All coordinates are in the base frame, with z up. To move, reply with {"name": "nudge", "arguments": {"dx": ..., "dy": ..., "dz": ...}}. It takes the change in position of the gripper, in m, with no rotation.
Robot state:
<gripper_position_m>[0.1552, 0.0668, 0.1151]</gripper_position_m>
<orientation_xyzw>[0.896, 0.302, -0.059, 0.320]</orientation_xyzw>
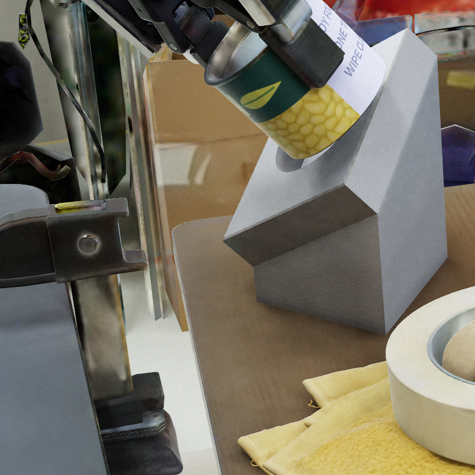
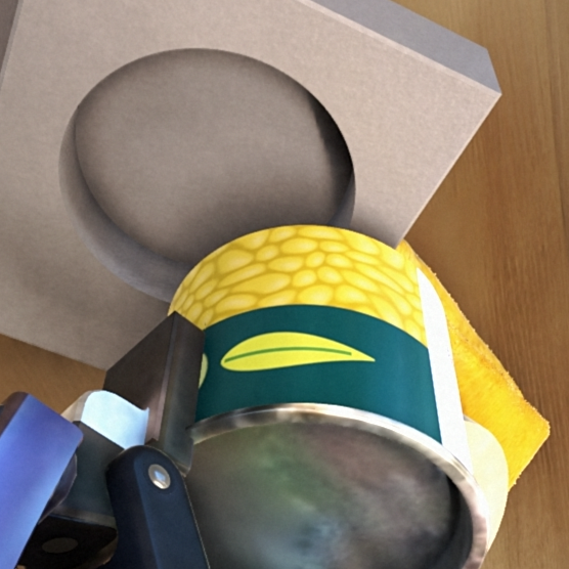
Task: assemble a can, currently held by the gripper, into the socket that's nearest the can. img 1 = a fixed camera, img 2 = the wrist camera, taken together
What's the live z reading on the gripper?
0.1151 m
